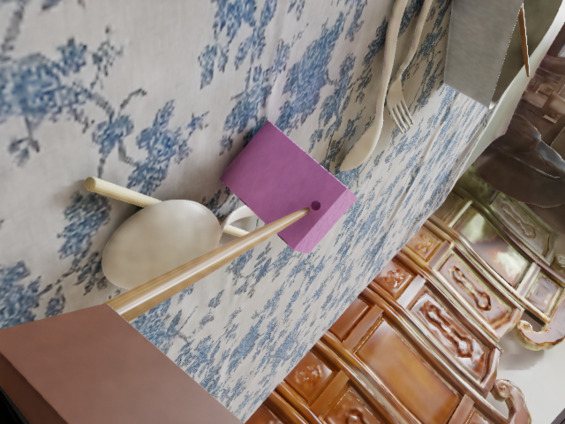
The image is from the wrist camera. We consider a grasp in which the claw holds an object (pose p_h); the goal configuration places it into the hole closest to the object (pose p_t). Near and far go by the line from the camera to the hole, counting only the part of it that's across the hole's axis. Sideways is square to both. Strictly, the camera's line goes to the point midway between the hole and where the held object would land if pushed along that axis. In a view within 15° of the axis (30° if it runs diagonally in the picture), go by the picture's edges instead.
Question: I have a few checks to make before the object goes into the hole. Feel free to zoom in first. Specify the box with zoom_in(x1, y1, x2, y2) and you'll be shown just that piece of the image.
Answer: zoom_in(250, 160, 350, 260)
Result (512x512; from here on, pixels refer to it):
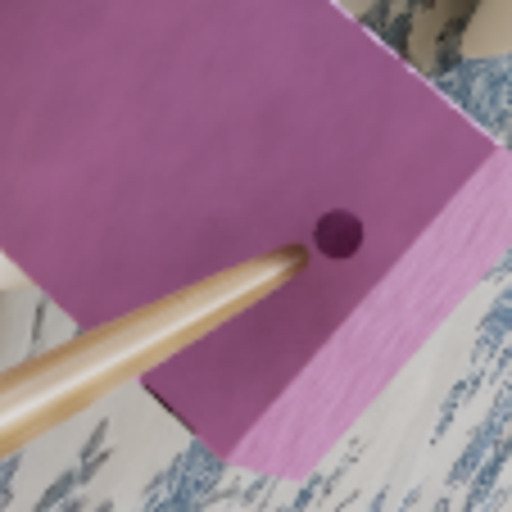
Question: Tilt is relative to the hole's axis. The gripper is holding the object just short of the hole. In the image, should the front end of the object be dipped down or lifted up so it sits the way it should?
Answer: down
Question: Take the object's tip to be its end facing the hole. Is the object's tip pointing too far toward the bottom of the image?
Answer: No
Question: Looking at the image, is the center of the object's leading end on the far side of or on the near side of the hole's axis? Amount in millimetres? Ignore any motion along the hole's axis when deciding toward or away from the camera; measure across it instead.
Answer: 2.1 mm to the far side
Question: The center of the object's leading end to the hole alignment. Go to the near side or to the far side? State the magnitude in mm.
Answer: 2.1 mm to the near side
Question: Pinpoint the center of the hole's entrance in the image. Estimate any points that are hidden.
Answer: (338, 234)
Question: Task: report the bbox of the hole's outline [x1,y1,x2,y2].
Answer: [314, 209, 363, 259]
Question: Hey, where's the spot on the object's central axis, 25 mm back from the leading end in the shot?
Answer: (223, 295)
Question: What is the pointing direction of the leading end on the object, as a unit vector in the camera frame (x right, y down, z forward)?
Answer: [0.32, -0.15, 0.94]
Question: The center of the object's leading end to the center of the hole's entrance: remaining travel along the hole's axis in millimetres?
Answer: 1.5 mm
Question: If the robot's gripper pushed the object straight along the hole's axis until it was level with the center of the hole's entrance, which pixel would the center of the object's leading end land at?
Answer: (302, 257)
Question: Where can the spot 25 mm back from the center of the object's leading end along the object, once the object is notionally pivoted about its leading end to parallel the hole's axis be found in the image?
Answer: (228, 216)
